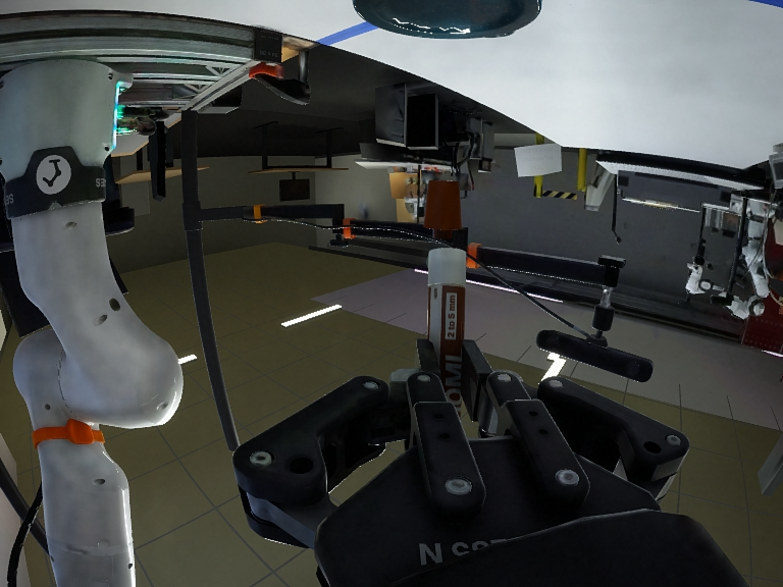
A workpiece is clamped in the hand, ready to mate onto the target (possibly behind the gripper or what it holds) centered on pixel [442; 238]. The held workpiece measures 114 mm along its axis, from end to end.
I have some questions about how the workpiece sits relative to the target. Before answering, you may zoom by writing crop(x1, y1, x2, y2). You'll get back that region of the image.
crop(400, 190, 510, 300)
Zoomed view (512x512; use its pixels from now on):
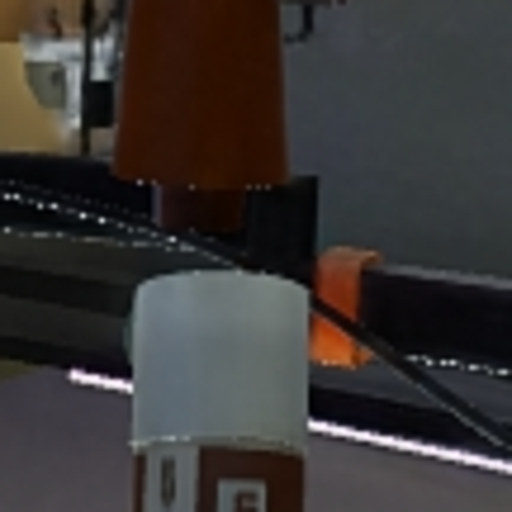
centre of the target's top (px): [198, 225]
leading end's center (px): [222, 291]
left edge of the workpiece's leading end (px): [135, 290]
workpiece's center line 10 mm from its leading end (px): [220, 387]
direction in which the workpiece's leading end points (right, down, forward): [0.04, -0.99, 0.13]
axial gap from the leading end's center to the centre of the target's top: 5.9 mm
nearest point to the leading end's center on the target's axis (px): [197, 280]
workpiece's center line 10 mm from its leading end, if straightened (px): [218, 386]
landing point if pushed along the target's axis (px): [224, 235]
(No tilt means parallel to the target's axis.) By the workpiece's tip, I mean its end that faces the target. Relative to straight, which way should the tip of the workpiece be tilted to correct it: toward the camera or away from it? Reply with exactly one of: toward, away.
toward
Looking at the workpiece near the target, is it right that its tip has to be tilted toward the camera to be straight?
Yes
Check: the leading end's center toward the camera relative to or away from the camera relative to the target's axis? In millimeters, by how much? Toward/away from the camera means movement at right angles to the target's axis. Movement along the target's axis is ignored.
Unclear from this view: probably between 16.0 mm toward and 2.0 mm toward. A closer look or another angle would help.
